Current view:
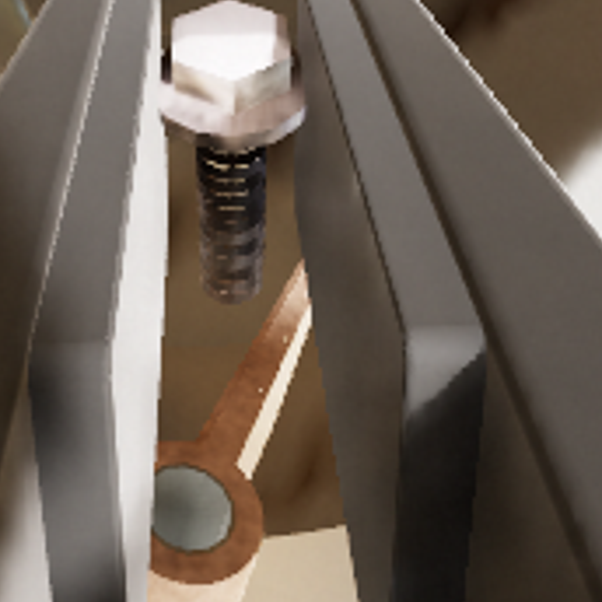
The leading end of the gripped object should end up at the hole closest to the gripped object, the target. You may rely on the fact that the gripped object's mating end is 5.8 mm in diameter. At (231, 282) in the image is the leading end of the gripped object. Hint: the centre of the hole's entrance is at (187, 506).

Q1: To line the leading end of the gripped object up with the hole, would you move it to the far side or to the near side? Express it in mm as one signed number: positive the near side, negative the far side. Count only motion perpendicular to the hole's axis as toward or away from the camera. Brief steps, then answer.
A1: Leading end at (231, 282), hole at (187, 506)
Gap along the axis ≈ 24.6 mm
Pushed straight in, it lands at (168, 481)
Its miss has a component of 16.6 px to the far side
Scale that way ≈ 8.91 px/mm
Offset = 16.6 / 8.91 = 1.9 mm
Final answer: 1.9
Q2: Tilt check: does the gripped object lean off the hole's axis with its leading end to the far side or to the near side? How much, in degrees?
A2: 16 degrees to the far side
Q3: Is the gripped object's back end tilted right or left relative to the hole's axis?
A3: Left
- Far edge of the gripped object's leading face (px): (238, 257)
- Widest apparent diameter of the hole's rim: 93 px
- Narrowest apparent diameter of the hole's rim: 77 px
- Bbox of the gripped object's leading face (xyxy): [200, 257, 263, 310]
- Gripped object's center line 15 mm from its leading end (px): (231, 161)
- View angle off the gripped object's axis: 38 degrees
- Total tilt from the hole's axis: 19 degrees
